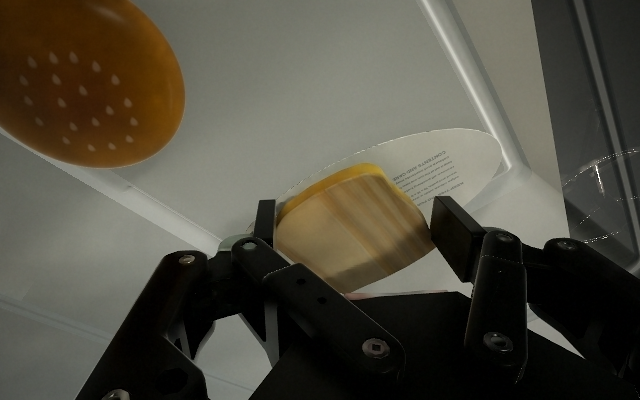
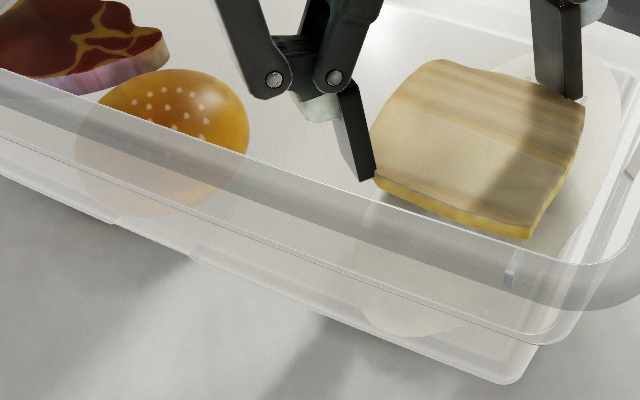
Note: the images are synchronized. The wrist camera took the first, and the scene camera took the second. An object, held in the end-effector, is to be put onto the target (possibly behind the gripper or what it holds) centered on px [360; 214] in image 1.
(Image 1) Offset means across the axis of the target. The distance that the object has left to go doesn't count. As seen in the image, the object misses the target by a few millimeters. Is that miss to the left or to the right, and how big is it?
To the left, 5.3 mm

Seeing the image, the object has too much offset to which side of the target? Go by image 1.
The left

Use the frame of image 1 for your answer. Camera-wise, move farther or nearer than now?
Farther
